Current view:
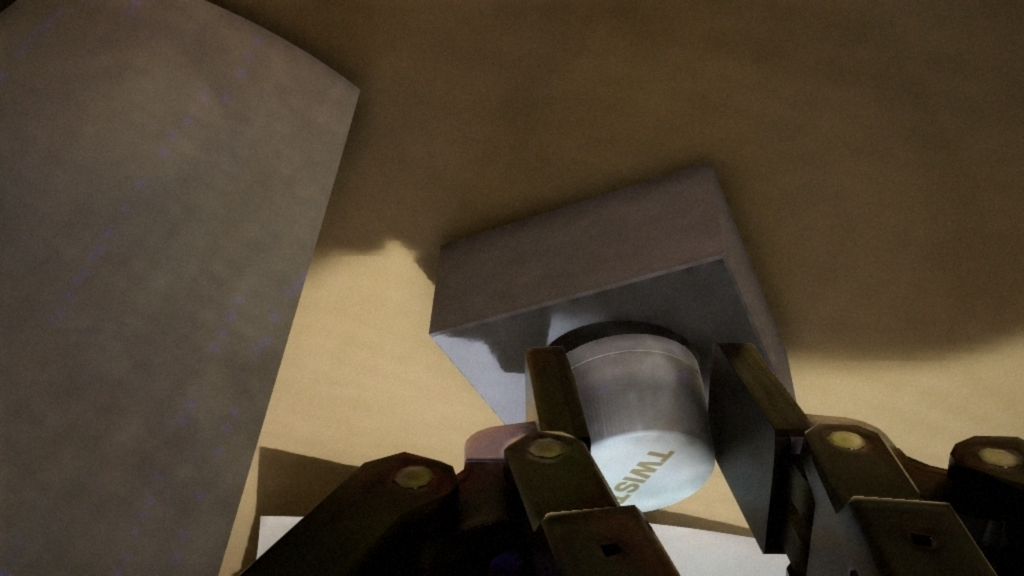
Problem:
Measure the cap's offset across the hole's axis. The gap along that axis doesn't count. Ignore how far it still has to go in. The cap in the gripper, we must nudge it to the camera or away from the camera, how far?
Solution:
Away from the camera, 0.8 mm.

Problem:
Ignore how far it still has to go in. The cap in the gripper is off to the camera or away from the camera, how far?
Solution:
To the camera, 0.8 mm.

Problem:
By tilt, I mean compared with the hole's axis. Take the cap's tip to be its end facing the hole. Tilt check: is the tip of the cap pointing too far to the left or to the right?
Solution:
left

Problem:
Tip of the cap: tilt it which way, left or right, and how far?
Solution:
7° to the right

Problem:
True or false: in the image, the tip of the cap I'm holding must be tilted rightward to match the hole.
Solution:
True
